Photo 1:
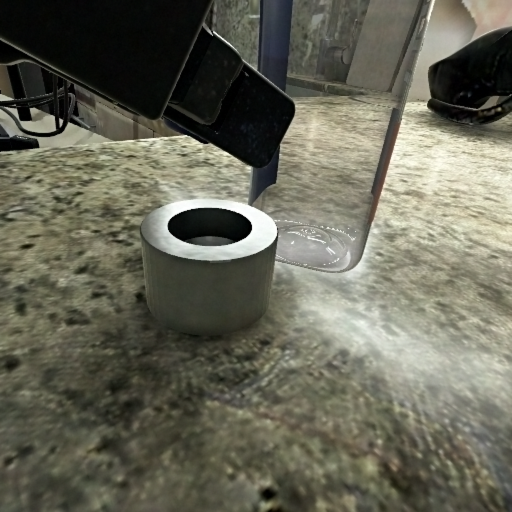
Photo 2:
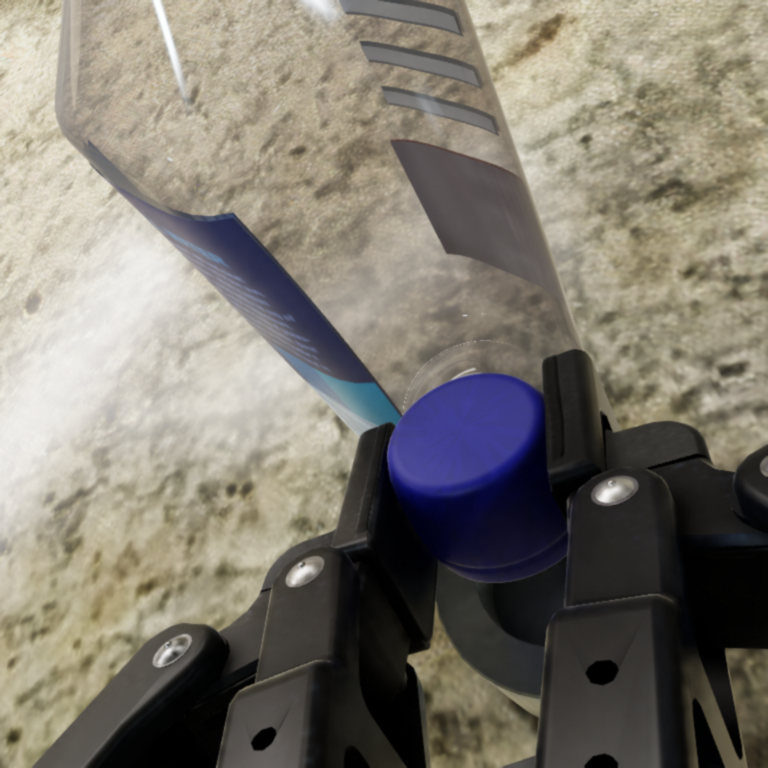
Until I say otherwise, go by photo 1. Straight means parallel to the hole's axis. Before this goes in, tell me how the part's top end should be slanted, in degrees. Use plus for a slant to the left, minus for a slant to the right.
+14°
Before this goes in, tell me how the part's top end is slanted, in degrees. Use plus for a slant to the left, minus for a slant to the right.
-14°
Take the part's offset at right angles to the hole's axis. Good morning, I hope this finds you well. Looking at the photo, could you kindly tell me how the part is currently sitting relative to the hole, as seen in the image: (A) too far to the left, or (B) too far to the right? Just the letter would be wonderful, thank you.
A
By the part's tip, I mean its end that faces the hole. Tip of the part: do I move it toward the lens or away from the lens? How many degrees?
Away from the lens, 7°
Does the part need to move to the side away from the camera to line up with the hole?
Yes
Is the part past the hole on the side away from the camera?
No
